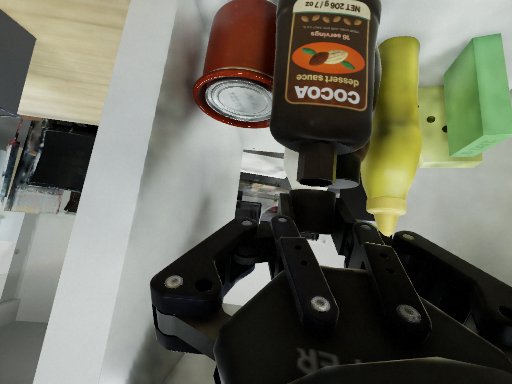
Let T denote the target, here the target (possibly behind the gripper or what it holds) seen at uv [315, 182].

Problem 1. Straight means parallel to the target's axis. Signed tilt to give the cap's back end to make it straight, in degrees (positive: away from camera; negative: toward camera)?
-4°
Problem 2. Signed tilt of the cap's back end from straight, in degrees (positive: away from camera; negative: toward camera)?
+4°
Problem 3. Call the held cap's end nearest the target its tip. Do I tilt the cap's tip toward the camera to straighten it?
No.
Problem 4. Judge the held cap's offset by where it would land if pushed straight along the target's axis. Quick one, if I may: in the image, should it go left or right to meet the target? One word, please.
right
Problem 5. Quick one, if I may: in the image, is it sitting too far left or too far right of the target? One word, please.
left
